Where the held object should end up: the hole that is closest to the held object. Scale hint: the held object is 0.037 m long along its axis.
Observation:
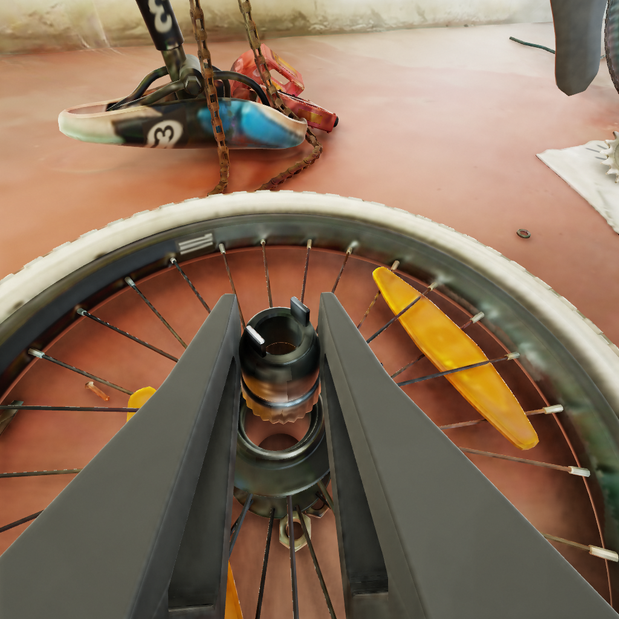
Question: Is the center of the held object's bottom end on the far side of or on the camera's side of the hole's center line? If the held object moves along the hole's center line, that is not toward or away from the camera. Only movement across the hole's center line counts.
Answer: Camera's side
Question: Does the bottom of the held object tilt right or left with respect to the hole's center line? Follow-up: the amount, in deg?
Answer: Right, 1°
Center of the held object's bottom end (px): (282,390)
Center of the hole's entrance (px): (276,409)
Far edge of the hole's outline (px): (274,371)
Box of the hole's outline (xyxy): [233, 371, 318, 453]
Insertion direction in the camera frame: [-0.04, 0.63, 0.77]
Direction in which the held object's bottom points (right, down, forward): [-0.03, 0.63, 0.78]
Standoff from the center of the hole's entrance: 33.5 mm
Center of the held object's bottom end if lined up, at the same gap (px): (272,366)
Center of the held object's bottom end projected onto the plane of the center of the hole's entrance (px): (283,429)
